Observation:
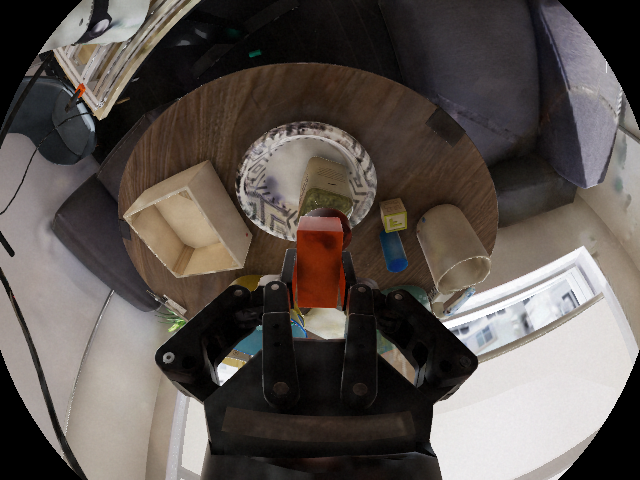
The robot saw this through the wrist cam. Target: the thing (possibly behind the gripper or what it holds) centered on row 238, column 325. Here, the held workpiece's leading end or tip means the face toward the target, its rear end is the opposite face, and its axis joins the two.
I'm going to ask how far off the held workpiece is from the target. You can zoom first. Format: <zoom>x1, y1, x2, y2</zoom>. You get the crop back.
<zoom>270, 190, 380, 300</zoom>
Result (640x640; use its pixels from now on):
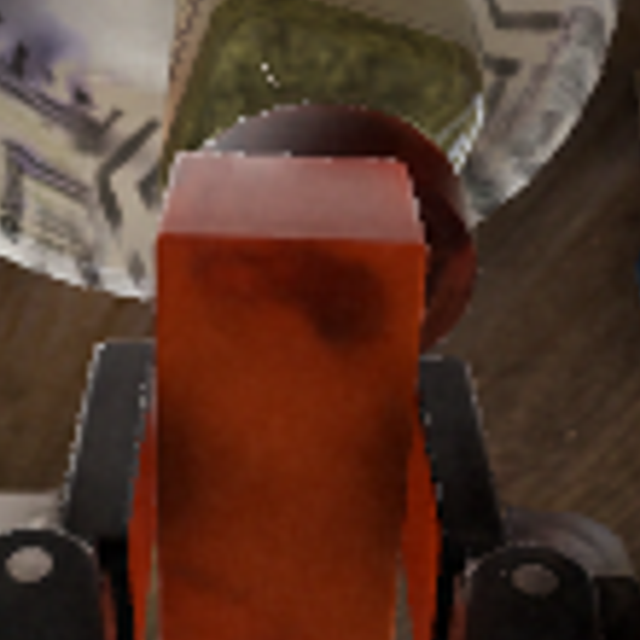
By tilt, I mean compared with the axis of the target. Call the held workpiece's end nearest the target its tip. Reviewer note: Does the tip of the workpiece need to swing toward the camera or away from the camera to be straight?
The tip needs to swing 20° toward the camera.
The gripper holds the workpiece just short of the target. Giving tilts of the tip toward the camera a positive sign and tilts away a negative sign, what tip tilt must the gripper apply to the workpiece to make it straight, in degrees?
+20°
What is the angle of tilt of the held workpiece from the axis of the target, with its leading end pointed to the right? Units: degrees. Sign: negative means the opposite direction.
0
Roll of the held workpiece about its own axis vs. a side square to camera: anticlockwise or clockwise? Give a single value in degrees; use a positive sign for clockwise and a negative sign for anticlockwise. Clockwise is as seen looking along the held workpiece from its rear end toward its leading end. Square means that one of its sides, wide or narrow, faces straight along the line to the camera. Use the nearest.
+1
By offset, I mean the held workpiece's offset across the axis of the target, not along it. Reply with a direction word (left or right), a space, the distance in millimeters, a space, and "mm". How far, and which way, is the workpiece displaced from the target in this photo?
left 5.5 mm
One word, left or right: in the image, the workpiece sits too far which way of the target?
left
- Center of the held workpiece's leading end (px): x=282, y=369
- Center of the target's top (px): x=322, y=280
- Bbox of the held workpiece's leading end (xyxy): [175, 150, 406, 558]
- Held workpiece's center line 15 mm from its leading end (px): x=282, y=425
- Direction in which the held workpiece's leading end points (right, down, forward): [0.00, -0.40, 0.92]
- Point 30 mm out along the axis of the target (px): x=325, y=446
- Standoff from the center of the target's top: 16.9 mm
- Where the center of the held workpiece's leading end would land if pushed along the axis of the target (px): x=283, y=280
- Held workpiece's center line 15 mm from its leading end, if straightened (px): x=281, y=458
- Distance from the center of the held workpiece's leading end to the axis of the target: 5.5 mm
